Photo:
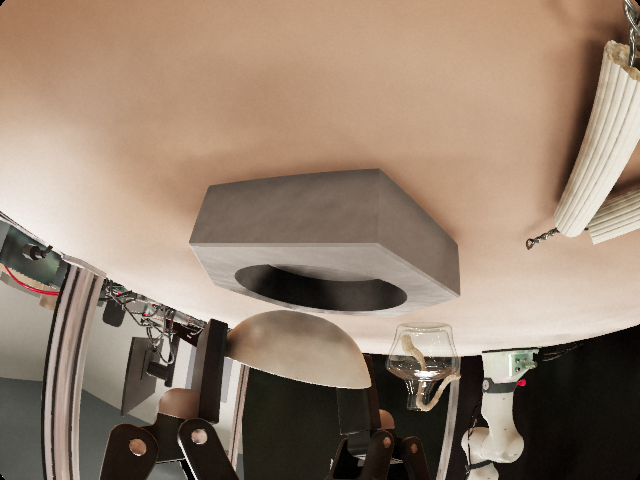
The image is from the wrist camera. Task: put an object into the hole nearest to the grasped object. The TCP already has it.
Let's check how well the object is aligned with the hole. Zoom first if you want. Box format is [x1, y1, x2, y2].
[150, 110, 500, 460]
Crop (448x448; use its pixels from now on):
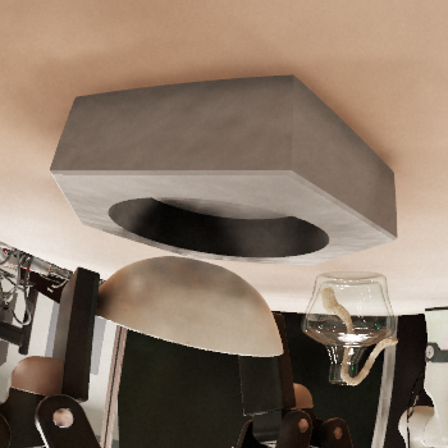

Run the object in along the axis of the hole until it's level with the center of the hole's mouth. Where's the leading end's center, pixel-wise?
(201, 247)

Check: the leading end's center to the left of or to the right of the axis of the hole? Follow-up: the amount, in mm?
4.5 mm left

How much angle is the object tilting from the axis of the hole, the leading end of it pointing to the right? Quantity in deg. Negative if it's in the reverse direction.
5

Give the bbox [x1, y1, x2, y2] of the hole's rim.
[108, 197, 329, 257]

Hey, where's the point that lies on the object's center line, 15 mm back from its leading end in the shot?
(189, 305)

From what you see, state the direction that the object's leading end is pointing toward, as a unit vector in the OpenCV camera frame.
[0.21, -0.90, 0.39]

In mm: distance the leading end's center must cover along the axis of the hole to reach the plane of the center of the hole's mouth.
5.6 mm

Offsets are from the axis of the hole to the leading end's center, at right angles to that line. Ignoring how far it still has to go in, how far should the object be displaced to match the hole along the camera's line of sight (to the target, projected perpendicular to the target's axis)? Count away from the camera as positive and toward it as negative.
-20.9 mm

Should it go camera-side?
Yes.

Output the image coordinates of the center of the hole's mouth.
(217, 236)

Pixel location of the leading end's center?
(198, 262)

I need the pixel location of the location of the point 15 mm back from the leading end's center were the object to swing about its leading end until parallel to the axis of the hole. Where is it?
(192, 306)

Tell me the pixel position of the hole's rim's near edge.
(225, 201)

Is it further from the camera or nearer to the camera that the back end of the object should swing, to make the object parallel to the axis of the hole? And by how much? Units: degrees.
1° nearer
